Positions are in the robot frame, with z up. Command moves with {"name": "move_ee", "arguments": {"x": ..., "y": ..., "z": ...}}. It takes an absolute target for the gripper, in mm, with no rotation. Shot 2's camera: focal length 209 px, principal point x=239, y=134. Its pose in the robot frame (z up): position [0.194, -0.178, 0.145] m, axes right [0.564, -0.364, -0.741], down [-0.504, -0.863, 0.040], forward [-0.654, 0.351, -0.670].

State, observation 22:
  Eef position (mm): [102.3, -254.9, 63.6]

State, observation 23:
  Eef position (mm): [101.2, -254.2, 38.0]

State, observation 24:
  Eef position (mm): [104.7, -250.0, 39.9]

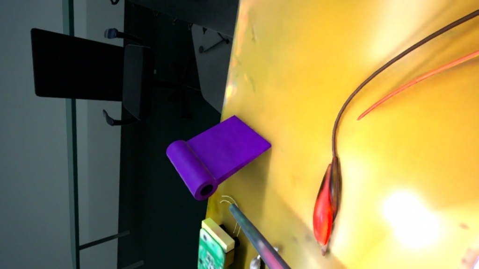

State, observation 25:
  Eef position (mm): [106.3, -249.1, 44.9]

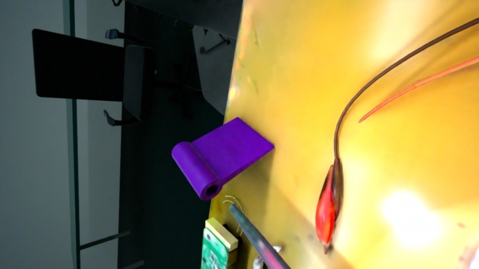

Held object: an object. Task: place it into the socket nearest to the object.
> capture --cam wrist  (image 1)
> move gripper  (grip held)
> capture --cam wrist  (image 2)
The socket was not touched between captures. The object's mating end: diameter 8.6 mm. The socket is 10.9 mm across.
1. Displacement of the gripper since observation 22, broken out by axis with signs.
[4.0, 5.8, -18.7]
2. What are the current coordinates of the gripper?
[106.3, -249.1, 44.9]
